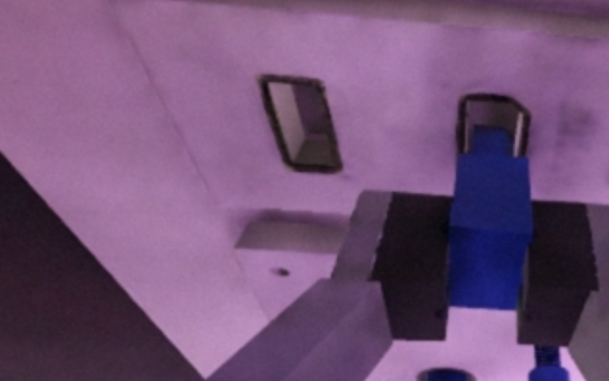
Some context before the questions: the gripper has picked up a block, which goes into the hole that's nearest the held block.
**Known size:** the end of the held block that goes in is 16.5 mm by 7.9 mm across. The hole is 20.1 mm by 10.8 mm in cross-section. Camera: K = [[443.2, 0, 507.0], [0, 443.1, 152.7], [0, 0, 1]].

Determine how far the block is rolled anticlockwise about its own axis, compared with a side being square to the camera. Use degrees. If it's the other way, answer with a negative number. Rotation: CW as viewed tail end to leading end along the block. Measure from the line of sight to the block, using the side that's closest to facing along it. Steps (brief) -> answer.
Across its leading end, its midline runs from (470, 156) to (510, 159)
Square to the camera, that would run from (470, 157) to (510, 159)
So it's rolled about 2° clockwise
Final answer: -2
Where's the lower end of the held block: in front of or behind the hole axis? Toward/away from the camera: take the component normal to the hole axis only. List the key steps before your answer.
Leading end at (490, 158), hole at (492, 143)
Gap along the axis ≈ 2.4 mm
Pushed straight in, it lands at (491, 150)
Its miss has a component of 6.7 px away from the viewer
Scale that way ≈ 3.76 px/mm
Offset = 6.7 / 3.76 = 1.8 mm
Final answer: behind
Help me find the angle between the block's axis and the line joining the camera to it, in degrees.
43
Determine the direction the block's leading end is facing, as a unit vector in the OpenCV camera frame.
[0.00, -0.67, 0.74]
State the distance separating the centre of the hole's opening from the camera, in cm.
8.8 cm
